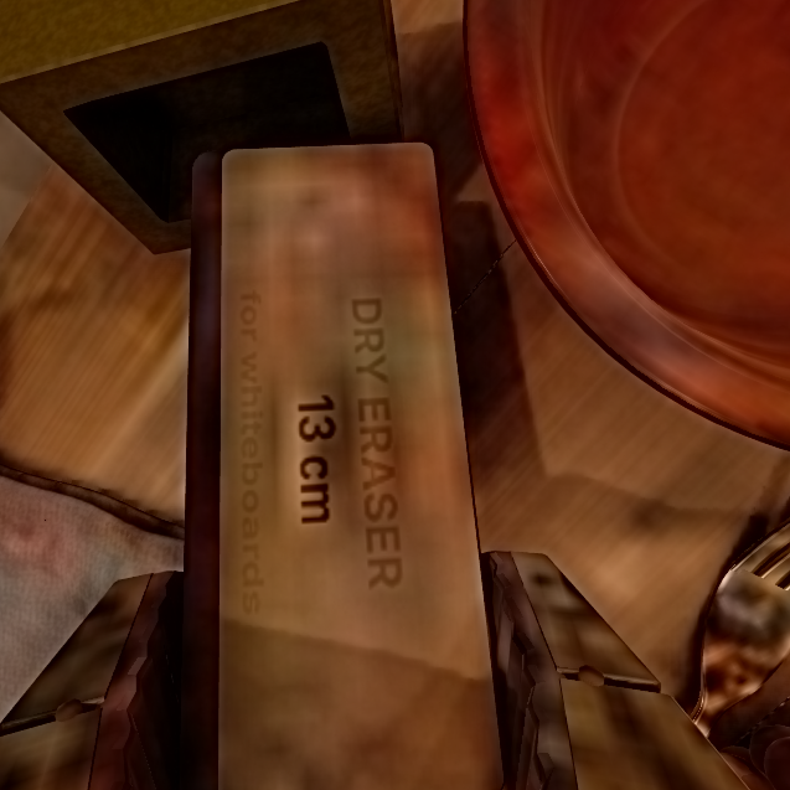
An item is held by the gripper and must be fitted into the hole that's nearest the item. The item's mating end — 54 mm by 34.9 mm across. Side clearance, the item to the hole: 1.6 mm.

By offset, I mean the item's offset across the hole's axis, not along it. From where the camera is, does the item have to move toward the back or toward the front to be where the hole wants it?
front
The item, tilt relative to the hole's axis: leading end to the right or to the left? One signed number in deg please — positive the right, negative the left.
-1
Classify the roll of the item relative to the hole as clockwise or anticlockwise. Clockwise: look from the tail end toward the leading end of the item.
Clockwise
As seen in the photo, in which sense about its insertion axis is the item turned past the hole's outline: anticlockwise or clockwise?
clockwise
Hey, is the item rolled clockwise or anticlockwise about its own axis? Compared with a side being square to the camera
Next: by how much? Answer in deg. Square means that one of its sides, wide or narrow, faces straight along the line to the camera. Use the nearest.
Anticlockwise, 1°
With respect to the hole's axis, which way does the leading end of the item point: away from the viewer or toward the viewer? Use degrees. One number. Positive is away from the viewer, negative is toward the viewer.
-1
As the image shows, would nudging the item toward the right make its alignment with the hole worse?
Yes
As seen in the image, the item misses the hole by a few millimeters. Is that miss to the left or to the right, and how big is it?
To the right, 21.6 mm
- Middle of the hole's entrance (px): (228, 151)
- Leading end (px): (318, 196)
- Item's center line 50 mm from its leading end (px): (326, 383)
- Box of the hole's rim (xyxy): [59, 40, 363, 223]
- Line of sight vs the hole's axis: 47°
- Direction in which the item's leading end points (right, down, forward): [-0.05, -0.97, 0.22]
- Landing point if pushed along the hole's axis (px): (317, 183)
